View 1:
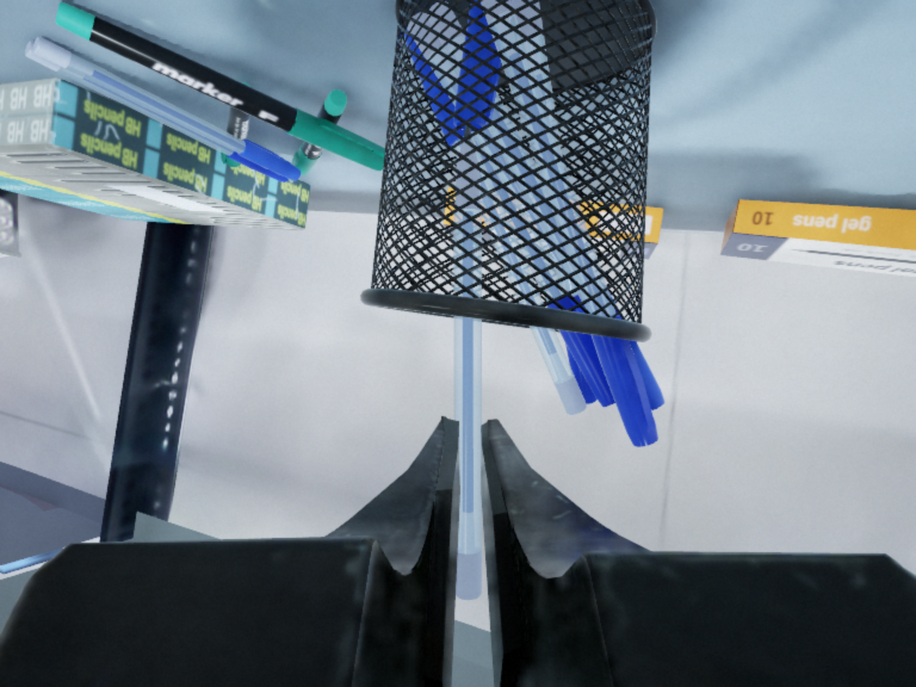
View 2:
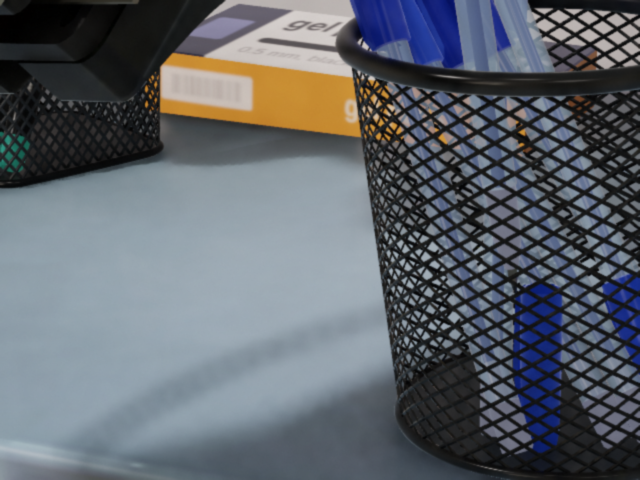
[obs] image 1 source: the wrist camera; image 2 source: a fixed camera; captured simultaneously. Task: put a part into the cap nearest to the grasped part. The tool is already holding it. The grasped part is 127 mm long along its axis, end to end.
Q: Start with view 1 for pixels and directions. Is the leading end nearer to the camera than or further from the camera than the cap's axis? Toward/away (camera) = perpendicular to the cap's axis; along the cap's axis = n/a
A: Nearer
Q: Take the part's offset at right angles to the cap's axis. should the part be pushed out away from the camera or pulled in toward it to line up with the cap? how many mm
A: pushed out away from the camera, 9.4 mm
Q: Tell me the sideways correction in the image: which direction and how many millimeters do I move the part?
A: Right, 0.7 mm
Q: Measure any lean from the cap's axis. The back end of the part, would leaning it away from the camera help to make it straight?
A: Yes
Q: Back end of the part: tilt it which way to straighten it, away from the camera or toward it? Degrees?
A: Away from the camera, 3.6°
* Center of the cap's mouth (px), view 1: [469, 126]
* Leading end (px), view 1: [467, 120]
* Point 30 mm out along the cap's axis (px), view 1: [455, 230]
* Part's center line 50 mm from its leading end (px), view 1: [467, 305]
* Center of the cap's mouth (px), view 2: [541, 288]
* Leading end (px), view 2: [515, 292]
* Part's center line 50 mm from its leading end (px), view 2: [483, 75]
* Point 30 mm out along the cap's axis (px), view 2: [542, 162]
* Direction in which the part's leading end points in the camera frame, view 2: [0.16, 0.95, 0.26]
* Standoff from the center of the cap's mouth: 1.7 mm
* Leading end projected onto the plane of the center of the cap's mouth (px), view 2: [515, 300]
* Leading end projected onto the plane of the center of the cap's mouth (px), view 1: [468, 113]
